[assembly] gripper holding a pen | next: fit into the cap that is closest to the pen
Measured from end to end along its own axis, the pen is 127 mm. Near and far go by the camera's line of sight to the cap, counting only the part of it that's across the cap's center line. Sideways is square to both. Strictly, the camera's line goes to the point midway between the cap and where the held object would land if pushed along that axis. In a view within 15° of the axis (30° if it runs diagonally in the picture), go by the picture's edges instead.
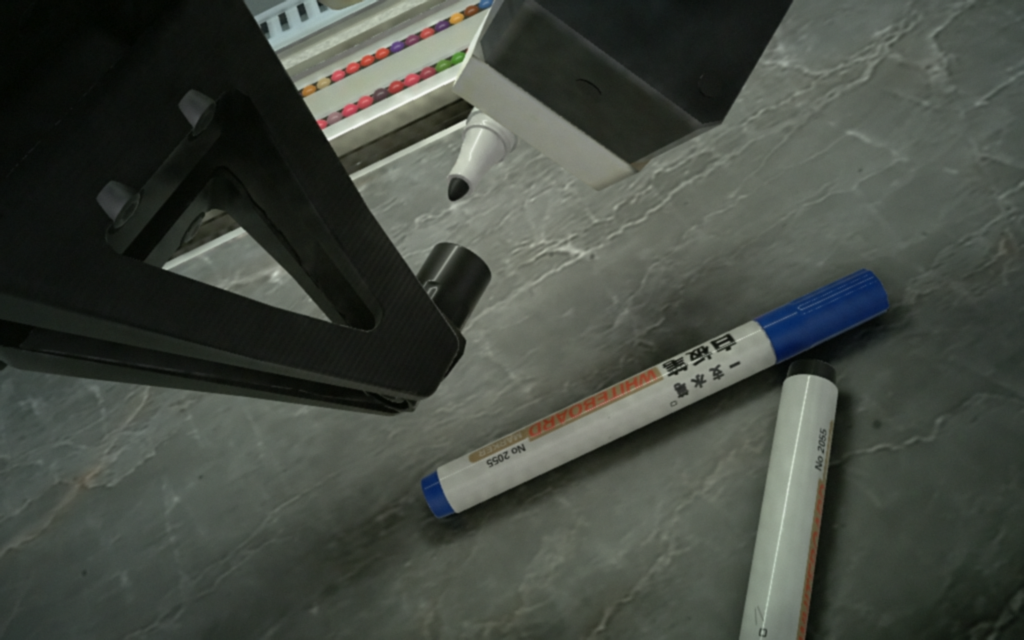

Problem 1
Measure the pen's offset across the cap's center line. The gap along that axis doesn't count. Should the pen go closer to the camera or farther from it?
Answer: Closer

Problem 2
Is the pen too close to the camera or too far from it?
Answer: Too far

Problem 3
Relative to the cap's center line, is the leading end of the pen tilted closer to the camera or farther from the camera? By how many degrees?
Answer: 6° closer

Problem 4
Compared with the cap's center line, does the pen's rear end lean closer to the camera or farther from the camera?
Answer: farther

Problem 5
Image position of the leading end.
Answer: (451, 199)

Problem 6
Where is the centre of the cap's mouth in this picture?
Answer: (462, 264)

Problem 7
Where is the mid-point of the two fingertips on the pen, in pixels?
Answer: (560, 19)

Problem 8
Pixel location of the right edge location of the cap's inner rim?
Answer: (486, 279)

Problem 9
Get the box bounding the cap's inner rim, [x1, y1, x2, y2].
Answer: [436, 244, 488, 282]

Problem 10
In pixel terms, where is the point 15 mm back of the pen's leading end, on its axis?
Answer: (477, 156)

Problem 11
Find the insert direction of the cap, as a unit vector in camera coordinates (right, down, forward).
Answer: [-0.42, 0.78, -0.45]

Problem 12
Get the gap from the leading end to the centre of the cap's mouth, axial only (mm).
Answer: 14.8

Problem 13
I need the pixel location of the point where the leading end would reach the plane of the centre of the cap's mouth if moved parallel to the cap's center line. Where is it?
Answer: (420, 248)
